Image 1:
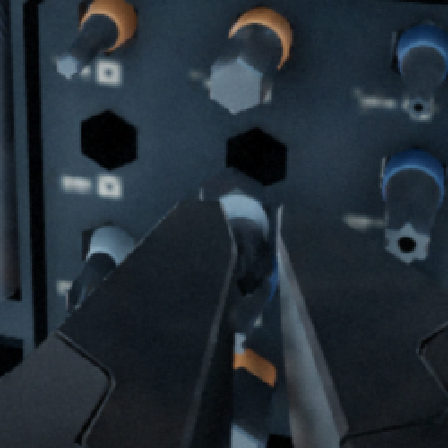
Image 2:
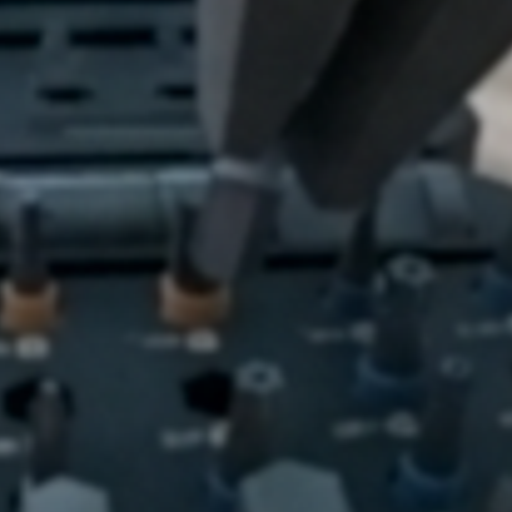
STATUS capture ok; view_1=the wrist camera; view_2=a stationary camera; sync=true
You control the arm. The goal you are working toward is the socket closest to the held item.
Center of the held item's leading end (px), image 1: (230, 198)
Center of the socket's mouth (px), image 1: (256, 159)
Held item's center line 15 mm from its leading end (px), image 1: (240, 243)
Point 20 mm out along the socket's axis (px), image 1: (220, 245)
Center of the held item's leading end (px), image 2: (221, 270)
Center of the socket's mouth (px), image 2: (217, 393)
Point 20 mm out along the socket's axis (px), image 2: (233, 225)
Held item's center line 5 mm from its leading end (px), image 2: (236, 221)
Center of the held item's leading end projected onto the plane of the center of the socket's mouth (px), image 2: (210, 381)
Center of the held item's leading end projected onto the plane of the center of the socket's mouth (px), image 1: (254, 143)
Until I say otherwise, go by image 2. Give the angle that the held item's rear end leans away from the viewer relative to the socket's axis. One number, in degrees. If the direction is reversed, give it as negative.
16
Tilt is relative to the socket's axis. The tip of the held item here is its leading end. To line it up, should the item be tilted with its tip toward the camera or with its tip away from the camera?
Tilt it 16° with its tip away from the camera.
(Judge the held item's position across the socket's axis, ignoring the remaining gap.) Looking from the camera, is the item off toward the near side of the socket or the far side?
Far side
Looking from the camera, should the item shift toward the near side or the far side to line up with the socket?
Near side
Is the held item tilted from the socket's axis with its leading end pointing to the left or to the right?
Left
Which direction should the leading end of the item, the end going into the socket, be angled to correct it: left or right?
right
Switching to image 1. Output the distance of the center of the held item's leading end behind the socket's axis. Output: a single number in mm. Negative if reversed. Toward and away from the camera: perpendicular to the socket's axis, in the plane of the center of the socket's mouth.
-1.7
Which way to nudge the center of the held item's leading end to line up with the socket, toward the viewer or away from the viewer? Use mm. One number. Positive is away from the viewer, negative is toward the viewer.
1.7
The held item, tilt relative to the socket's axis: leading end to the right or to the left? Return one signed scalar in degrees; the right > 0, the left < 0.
-9
